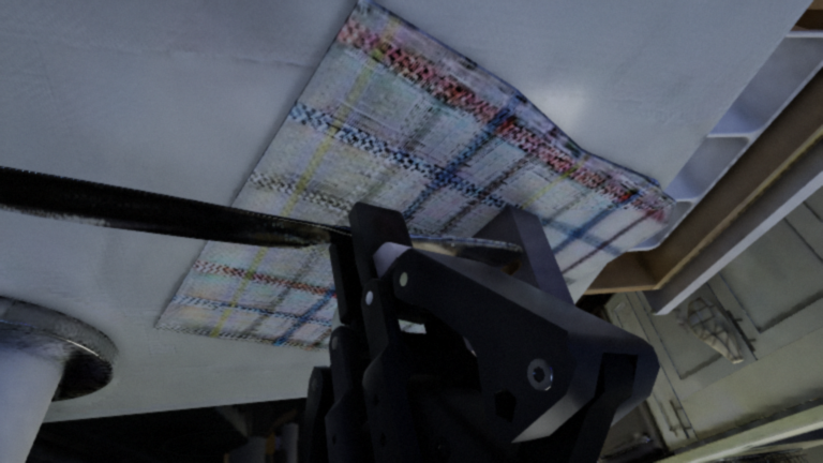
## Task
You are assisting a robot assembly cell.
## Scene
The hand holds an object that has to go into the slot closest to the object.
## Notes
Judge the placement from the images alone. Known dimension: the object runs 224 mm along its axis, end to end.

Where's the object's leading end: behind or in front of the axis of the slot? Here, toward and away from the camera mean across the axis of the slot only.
In front

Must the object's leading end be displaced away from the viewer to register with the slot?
Yes

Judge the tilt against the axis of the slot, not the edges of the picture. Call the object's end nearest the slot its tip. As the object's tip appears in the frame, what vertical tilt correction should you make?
Tip tilted down

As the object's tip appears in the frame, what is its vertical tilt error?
Tip tilted up

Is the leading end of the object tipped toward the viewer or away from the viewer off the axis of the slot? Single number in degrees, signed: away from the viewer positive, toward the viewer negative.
8

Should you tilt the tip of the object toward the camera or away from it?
toward

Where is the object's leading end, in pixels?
[515, 257]

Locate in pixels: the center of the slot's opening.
[505, 273]

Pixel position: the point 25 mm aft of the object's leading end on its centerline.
[484, 253]

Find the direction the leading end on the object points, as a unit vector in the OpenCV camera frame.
[0.78, 0.13, 0.62]

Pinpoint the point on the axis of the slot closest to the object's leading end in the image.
[503, 272]

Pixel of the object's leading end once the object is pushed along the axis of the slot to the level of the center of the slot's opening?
[517, 258]
